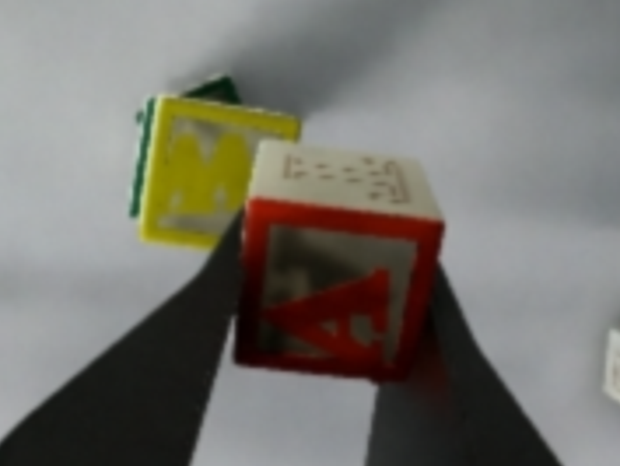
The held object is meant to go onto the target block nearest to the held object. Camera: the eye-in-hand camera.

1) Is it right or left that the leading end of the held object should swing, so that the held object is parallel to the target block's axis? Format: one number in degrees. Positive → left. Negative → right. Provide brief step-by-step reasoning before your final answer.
Leading end at (330, 221)
30 mm back along its center line: (335, 297)
If it were straight, that would be at (379, 257)
The difference has a component of 41.3 px left
At about 6.27 px/mm, that's 41.3 / 6.27 = 6.6 mm
Its tail end leans asin(6.6 / 30) = 13° that way, so its leading end points right
Answer: 13
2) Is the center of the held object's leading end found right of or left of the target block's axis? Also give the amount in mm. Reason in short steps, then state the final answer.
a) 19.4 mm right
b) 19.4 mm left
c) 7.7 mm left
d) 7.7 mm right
Leading end at (330, 221), target block at (221, 179)
Gap along the axis ≈ 13.6 mm
Pushed straight on, it lands at (314, 209)
Its miss has a component of 93.0 px right
Scale that way ≈ 4.8 px/mm
Offset = 93.0 / 4.8 = 19.4 mm
Answer: a
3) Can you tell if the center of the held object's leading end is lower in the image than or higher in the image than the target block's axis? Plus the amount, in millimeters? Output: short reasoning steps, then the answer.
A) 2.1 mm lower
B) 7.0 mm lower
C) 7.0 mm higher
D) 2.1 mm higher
Leading end at (330, 221), target block at (221, 179)
Gap along the axis ≈ 13.6 mm
Pushed straight on, it lands at (314, 209)
Its miss has a component of 33.8 px down in the image
Scale that way ≈ 4.81 px/mm
Offset = 33.8 / 4.81 = 7.0 mm
Answer: B
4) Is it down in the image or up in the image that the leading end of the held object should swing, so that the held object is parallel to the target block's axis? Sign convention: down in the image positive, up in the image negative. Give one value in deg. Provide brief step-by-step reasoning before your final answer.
Leading end at (330, 221)
30 mm back along its center line: (335, 297)
If it were straight, that would be at (379, 257)
The difference has a component of 39.9 px down in the image
At about 6.27 px/mm, that's 39.9 / 6.27 = 6.4 mm
Its tail end leans asin(6.4 / 30) = 12° that way, so its leading end points up in the image
Answer: 12
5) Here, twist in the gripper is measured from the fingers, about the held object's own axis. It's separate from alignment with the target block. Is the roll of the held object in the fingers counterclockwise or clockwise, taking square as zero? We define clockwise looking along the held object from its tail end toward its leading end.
Counterclockwise
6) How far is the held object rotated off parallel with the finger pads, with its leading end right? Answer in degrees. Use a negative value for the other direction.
0
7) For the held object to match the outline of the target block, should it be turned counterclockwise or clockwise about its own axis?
Clockwise
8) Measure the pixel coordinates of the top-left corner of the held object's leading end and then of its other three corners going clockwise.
(260, 136), (421, 156), (394, 298), (245, 282)
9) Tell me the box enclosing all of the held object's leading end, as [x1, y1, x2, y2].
[245, 136, 421, 298]
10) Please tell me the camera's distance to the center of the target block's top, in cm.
15.0 cm
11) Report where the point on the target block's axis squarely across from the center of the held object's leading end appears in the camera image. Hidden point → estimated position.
(228, 189)
